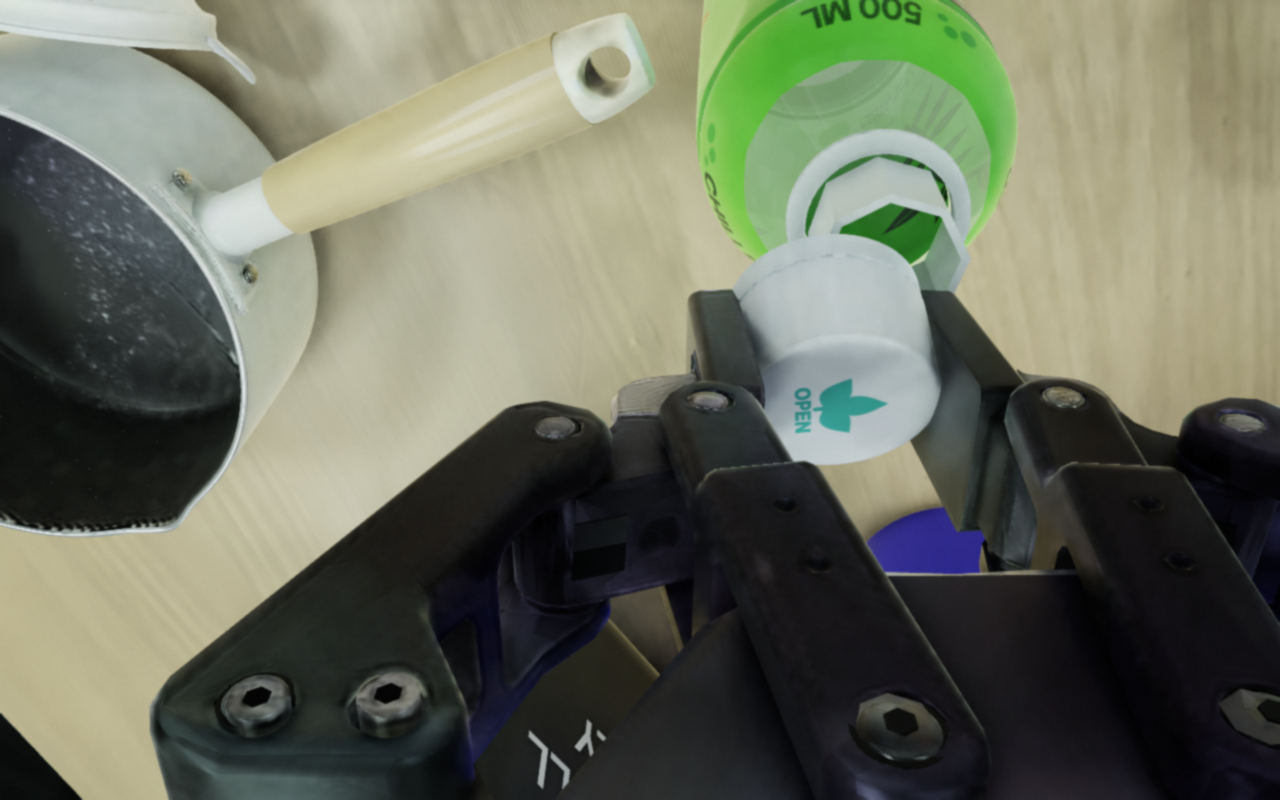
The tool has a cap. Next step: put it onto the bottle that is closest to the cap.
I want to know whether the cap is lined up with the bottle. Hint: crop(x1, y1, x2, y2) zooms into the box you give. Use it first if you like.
crop(590, 20, 1160, 590)
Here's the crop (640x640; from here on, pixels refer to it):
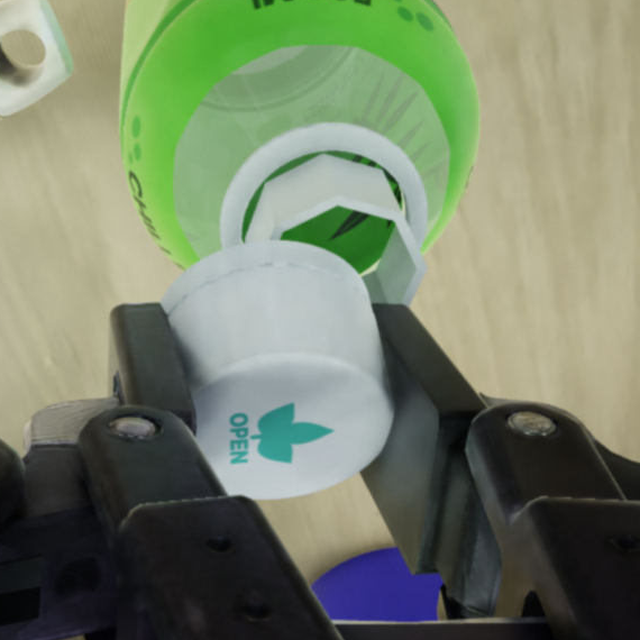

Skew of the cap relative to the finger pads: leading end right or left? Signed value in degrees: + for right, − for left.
1

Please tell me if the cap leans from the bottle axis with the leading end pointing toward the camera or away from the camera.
Toward
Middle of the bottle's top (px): [338, 276]
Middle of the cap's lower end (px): [260, 319]
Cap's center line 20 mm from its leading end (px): [278, 431]
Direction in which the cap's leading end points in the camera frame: [0.00, -0.78, 0.63]
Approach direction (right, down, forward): [0.07, -0.53, 0.84]
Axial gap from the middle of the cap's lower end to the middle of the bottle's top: 9.2 mm
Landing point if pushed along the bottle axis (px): [256, 290]
